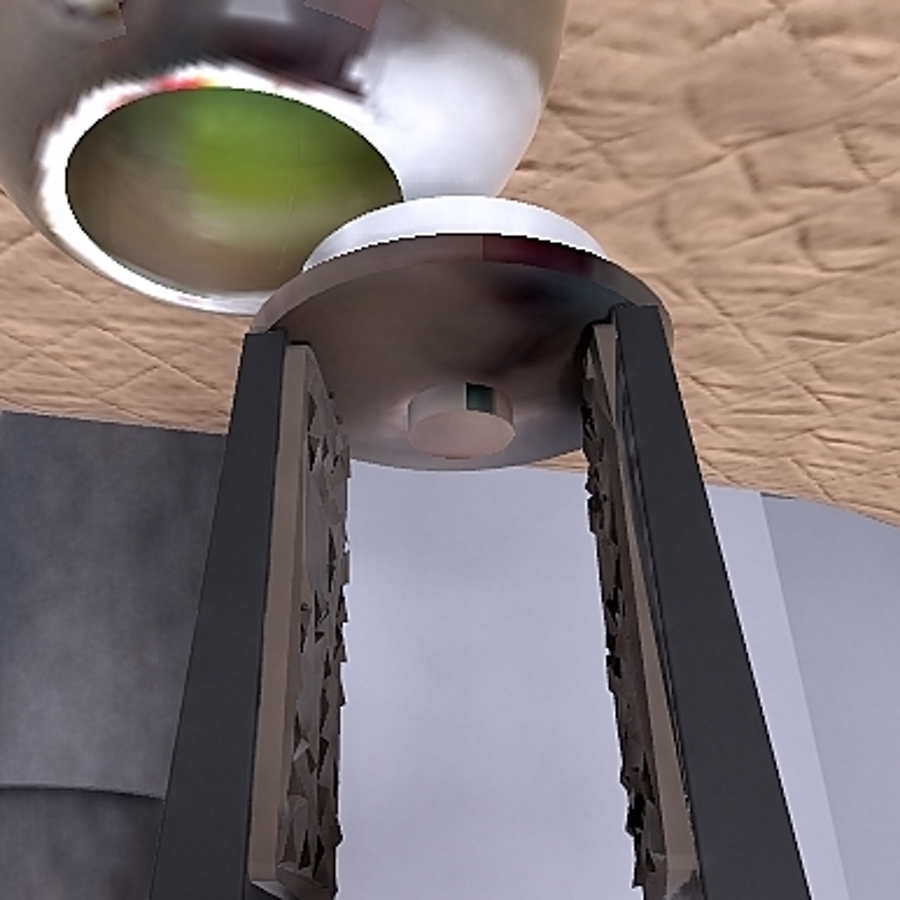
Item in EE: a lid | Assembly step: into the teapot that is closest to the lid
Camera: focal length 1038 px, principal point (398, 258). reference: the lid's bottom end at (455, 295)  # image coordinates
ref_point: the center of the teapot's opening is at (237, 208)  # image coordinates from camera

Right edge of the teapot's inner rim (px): (404, 216)
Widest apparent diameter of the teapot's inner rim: 339 px
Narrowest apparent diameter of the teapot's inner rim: 213 px
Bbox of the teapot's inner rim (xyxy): [66, 85, 405, 303]
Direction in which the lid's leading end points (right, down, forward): [0.00, -0.81, 0.59]
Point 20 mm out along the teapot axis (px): (219, 353)
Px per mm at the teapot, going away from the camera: 5.4
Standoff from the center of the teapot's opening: 11 mm
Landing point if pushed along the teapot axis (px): (452, 219)
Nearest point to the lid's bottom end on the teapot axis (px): (227, 285)
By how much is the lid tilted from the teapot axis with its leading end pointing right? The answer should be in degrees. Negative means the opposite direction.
-0.3
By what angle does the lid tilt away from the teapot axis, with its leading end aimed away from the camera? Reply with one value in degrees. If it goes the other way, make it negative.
-0.4
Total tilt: 0.5°
